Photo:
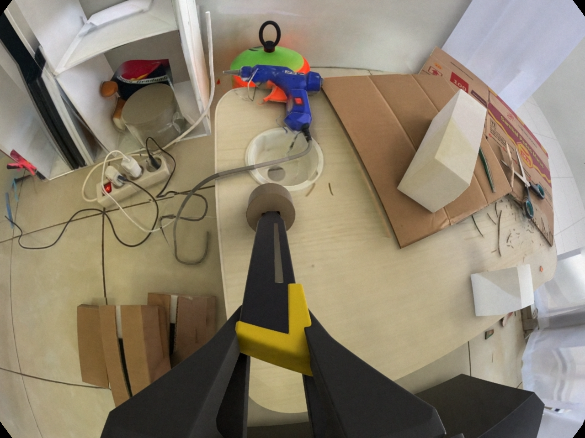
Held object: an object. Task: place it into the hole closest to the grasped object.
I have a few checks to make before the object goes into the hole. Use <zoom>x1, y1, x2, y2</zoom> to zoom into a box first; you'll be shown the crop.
<zoom>210, 170, 310, 270</zoom>
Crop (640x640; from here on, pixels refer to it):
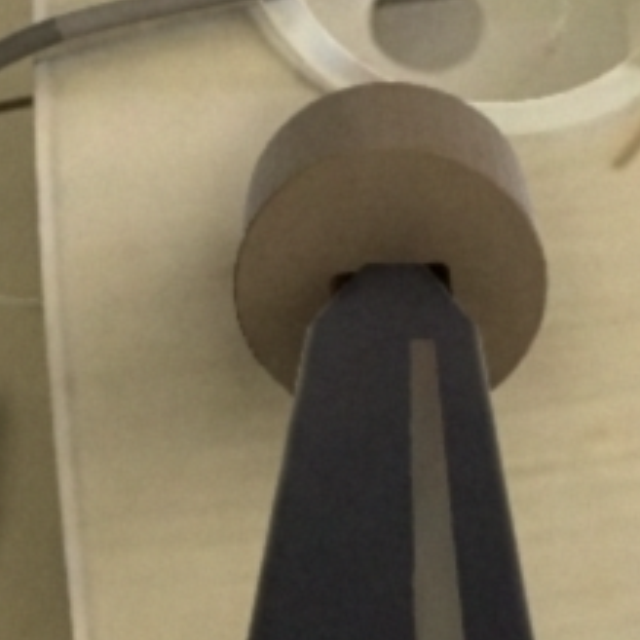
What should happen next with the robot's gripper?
Tilt the object's tail end 5° farther from the camera, pivoting on its leading end. Turn it 7° counterclockwise, as seen from its tail end. Shift the object 3.6 mm farther from the camera. Then push it straight in.
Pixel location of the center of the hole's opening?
x=391, y=293
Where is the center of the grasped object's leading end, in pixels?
x=394, y=272
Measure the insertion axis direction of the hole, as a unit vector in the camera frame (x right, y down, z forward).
[-0.10, -0.46, 0.88]
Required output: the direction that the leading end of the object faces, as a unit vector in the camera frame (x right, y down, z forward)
[-0.08, -0.37, 0.92]
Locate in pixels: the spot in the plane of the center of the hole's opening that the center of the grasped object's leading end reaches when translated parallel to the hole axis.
x=393, y=267
